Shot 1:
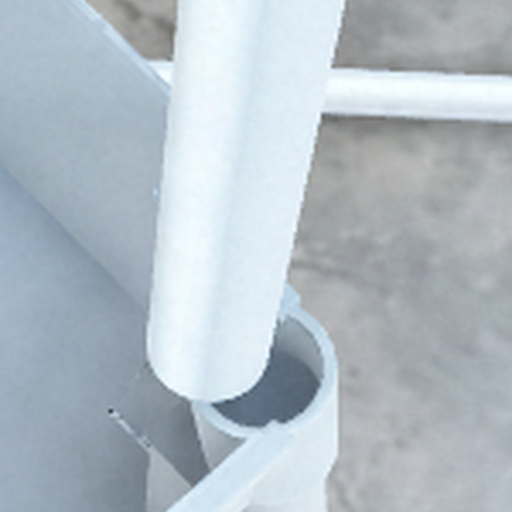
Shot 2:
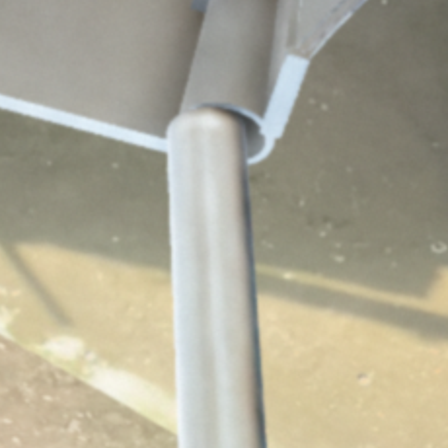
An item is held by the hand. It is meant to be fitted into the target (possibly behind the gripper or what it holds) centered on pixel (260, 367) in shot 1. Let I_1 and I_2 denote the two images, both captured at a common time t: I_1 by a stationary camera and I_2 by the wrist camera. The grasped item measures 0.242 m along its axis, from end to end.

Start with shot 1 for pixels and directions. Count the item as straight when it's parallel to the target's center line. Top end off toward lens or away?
away
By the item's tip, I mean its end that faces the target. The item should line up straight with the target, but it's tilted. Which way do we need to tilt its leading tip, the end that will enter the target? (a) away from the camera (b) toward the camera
a
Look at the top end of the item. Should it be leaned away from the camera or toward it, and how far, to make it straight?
Toward the camera, 9.0 degrees
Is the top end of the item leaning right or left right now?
Right
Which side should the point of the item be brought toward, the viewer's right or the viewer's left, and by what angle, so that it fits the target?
The viewer's right, 10.1°
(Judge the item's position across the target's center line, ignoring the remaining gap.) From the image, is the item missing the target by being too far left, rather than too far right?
Yes
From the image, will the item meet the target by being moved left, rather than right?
No
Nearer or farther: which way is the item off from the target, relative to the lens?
Farther
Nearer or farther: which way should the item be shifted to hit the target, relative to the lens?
Nearer
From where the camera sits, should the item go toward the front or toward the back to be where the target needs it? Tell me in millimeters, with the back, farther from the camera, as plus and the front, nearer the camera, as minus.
-2 mm
